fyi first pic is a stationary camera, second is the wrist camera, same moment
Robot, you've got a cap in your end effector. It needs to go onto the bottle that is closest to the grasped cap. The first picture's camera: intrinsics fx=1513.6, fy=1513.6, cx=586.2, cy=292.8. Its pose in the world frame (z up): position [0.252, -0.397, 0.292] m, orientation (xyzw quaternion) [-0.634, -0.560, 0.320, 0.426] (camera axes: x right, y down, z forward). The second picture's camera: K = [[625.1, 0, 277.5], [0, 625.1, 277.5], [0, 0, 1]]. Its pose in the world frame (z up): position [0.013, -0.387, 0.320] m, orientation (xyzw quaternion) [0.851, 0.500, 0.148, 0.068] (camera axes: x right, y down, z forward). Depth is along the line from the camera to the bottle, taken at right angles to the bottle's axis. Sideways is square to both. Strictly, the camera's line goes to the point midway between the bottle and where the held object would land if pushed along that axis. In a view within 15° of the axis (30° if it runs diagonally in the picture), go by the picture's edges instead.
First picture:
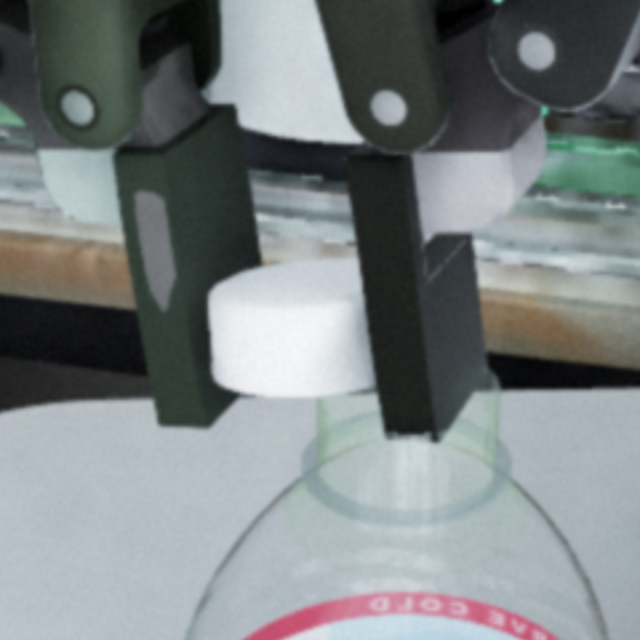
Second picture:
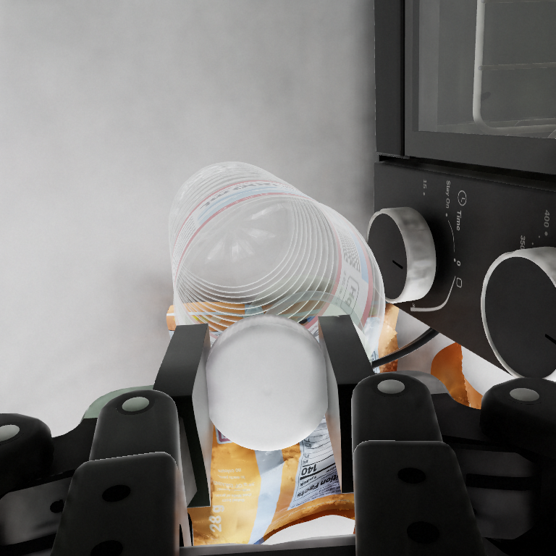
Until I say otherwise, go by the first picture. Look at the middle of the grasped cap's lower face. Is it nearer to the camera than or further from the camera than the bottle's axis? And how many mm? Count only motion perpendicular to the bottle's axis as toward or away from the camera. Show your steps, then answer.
The first picture: leading end at (318, 363), bottle at (407, 459)
The second picture: leading end at (266, 375), bottle at (309, 347)
Let g be the gap along the axis, d the offset away from the first picture's camera, and s the offset to the right in the first picture
s ≈ -11.8 mm
In the first picture it looks 12.3 mm out along the axis: 0.85 g + 0.53 d + 0.02 s = 12.3
In the second picture it looks 0.0 mm out along the axis: 0.43 g - 0.9 d + 0.08 s = 0.0
Solving: g = 11.9 mm, d = 4.6 mm
So: Further, 4.6 mm

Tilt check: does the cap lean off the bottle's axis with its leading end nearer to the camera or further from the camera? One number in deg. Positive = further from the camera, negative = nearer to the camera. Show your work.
If it were straight, the cap would be seen about 61° from end-on
It's seen about 73° from end-on
Its tail end leans 73 - 61 = 12° further from the camera, so its leading end points nearer to the camera
So: -12

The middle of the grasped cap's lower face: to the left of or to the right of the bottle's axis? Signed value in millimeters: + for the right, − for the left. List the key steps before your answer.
Leading end at (318, 363), bottle at (407, 459)
Gap along the axis ≈ 11.9 mm
Pushed straight on, it lands at (318, 441)
Its miss has a component of 88.7 px to the left
Scale that way ≈ 7.52 px/mm
Offset = 88.7 / 7.52 = 11.8 mm
So: -11.8

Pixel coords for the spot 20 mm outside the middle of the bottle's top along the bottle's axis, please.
(410, 325)

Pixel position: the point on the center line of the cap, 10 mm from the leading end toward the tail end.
(312, 290)

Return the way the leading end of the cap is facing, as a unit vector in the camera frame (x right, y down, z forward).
[0.02, 0.97, 0.25]

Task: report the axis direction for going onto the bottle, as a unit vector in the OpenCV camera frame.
[-0.07, 0.90, 0.43]

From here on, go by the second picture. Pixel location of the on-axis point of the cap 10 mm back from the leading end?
(267, 388)

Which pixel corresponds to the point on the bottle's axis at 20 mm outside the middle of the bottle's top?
(331, 382)

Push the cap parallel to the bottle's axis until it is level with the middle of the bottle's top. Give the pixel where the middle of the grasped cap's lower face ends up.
(257, 354)
